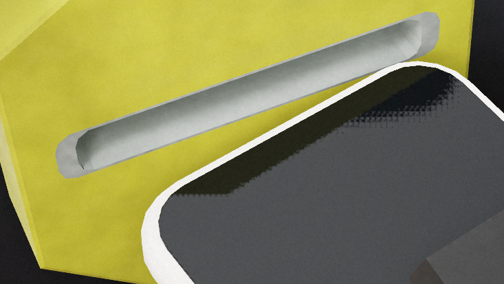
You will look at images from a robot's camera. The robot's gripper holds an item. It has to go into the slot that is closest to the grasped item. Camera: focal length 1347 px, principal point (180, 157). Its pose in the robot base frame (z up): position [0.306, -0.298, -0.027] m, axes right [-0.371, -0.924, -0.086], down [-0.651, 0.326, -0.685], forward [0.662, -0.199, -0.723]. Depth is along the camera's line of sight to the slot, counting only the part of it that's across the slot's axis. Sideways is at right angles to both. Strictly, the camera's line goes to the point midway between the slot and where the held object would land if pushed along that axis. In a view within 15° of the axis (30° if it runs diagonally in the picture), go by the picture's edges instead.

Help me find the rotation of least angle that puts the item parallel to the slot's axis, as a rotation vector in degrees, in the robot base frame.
[0, 8, -12]
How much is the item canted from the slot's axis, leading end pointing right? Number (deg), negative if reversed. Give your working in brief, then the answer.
Leading end at (279, 134)
30 mm back along its center line: (370, 234)
If it were straight, that would be at (345, 235)
The difference has a component of 21.9 px right
At about 5.22 px/mm, that's 21.9 / 5.22 = 4.2 mm
Its rear end leans asin(4.2 / 30) = 8° that way, so its leading end points left
So: -8
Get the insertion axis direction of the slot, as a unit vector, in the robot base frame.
[1.00, 0.00, 0.00]
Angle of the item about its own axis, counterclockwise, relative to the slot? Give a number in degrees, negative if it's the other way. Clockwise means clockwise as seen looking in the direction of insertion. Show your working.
Across its leading end, its midline runs from (147, 206) to (401, 67)
Matched to the slot, that would run from (147, 208) to (401, 65)
So it's rolled about 1° clockwise
So: -1
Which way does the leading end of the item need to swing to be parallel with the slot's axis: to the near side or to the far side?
far side
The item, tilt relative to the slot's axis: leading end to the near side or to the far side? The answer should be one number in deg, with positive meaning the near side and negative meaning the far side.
11
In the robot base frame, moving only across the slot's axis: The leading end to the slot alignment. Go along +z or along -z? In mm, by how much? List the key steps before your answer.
Move right ≈ 0.3 mm, along [0.00, -0.93, 0.35]
Move to the far side ≈ -0.2 mm, along [0.00, -0.35, -0.93]
z: 0.3 × 0.35 + -0.2 × -0.93 = 0.3 mm
So: +z, 0.3 mm
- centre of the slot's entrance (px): (254, 93)
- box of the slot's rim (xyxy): [78, 22, 421, 165]
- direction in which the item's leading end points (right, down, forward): [-0.56, -0.66, 0.51]
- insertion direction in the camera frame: [-0.37, -0.65, 0.66]
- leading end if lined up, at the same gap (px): (279, 132)
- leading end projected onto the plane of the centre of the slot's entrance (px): (253, 94)
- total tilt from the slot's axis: 14°
